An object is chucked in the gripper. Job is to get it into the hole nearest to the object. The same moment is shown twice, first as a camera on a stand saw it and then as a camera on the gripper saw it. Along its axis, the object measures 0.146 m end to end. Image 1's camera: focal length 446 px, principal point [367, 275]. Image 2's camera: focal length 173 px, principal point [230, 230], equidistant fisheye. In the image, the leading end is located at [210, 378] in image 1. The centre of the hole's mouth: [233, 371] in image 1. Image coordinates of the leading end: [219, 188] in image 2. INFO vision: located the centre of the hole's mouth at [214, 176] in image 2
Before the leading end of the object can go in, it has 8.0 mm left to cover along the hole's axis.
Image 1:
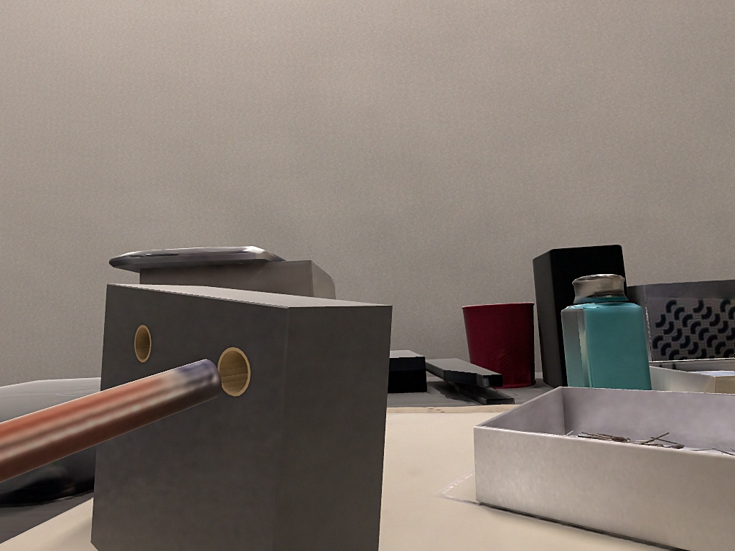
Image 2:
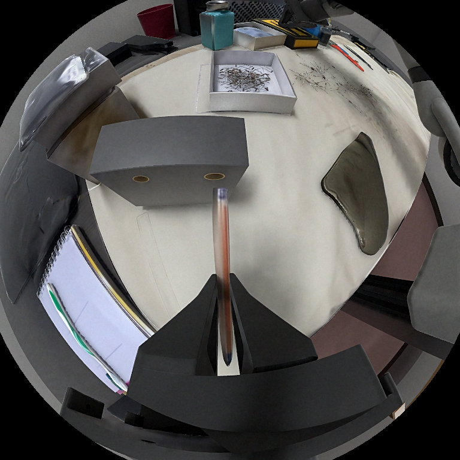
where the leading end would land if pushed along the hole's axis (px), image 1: [241, 373]
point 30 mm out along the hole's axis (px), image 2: [215, 223]
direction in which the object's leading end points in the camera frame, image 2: [-0.03, -1.00, -0.09]
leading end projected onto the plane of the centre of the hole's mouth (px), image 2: [219, 176]
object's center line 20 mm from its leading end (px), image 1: [111, 412]
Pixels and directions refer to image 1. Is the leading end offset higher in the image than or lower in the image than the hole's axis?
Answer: lower
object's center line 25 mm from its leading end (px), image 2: [221, 228]
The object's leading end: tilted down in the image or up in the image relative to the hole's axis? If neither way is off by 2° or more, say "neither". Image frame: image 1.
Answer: up
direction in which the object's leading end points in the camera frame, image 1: [0.62, -0.14, 0.77]
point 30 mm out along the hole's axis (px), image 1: [91, 391]
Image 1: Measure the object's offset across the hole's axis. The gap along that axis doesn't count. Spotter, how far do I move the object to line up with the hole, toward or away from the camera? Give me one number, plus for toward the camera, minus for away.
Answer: -3 mm
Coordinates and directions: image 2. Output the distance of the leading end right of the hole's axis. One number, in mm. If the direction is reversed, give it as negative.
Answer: 3
